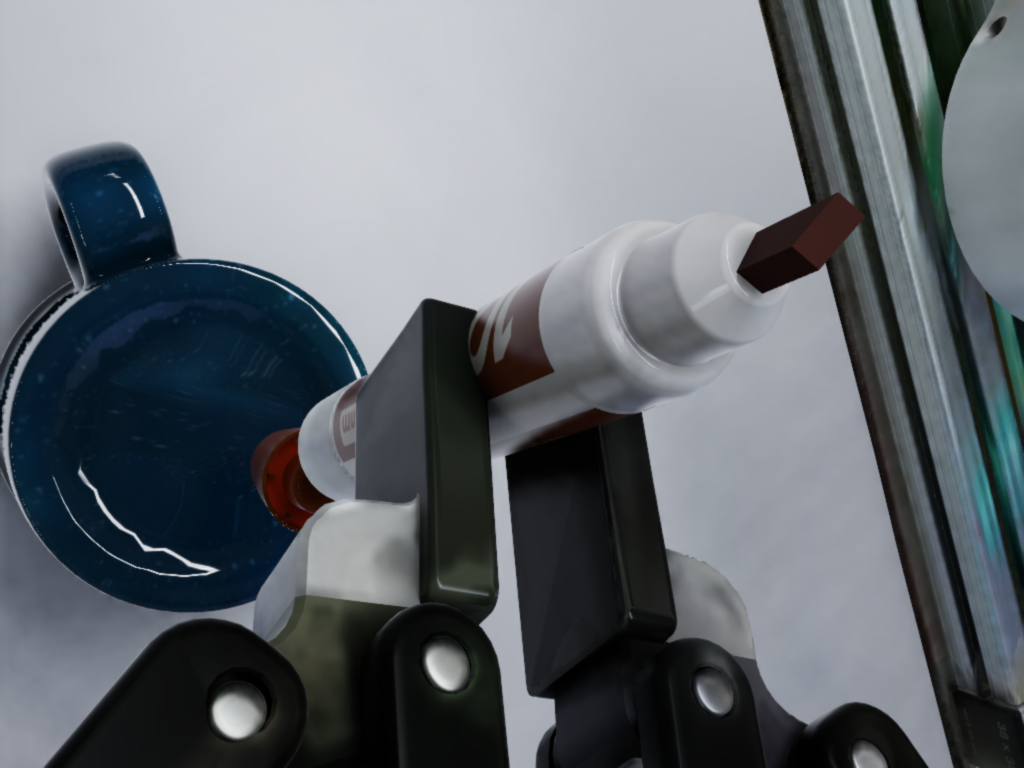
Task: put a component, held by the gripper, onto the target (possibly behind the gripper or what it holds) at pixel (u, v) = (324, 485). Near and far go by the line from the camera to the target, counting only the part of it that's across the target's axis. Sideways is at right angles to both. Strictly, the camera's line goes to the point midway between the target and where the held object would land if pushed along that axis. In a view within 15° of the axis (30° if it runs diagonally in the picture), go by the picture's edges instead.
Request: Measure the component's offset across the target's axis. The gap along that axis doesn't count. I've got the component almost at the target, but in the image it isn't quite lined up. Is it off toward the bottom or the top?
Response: top
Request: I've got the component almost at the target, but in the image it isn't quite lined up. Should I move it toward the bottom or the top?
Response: bottom
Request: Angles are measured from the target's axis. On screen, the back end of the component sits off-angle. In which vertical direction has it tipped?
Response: Up
